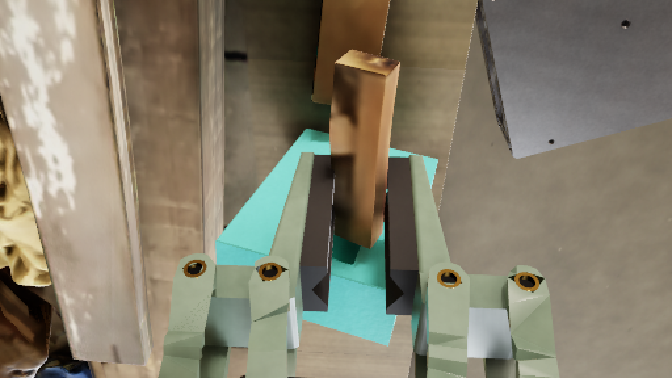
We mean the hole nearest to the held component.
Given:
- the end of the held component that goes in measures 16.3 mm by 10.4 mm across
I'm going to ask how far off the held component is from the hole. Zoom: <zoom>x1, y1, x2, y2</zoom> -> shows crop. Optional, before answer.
<zoom>200, 30, 480, 310</zoom>
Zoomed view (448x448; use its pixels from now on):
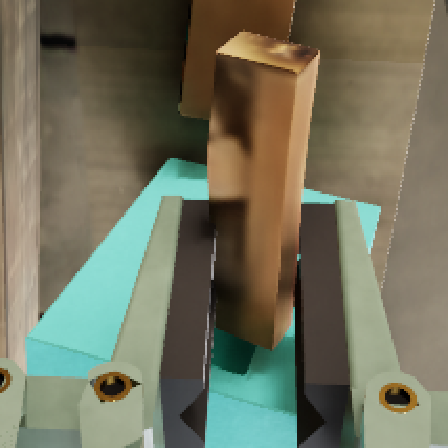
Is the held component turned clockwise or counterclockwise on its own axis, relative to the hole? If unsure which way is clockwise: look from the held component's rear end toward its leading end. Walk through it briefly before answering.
Across its leading end, its midline runs from (223, 314) to (283, 340)
Matched to the hole, that would run from (220, 319) to (286, 334)
So it's rolled about 14° clockwise
Answer: clockwise
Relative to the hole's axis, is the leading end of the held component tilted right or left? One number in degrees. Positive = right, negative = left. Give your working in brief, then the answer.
Leading end at (253, 327)
50 mm back along its center line: (260, 150)
If it were straight, that would be at (283, 135)
The difference has a component of 21.9 px left
At about 5.05 px/mm, that's 21.9 / 5.05 = 4.3 mm
Its rear end leans asin(4.3 / 50) = 5° that way, so its leading end points right
Answer: +5
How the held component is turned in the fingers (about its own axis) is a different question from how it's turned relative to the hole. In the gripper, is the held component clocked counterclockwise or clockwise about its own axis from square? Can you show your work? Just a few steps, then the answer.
Across its leading end, its midline runs from (223, 314) to (283, 340)
Square in the fingers, that would run from (219, 326) to (287, 328)
So it's rolled about 28° clockwise
Answer: clockwise
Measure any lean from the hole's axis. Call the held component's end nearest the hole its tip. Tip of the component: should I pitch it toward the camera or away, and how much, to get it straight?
Toward, 8°
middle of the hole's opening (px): (209, 342)
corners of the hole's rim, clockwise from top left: (177, 311), (262, 334), (244, 377), (154, 351)
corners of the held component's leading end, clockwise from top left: (234, 301), (293, 326), (272, 355), (212, 328)
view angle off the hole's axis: 50 degrees
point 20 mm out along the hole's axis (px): (218, 275)
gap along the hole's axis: 5.8 mm
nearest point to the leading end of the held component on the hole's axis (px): (212, 323)
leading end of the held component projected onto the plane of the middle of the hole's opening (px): (250, 345)
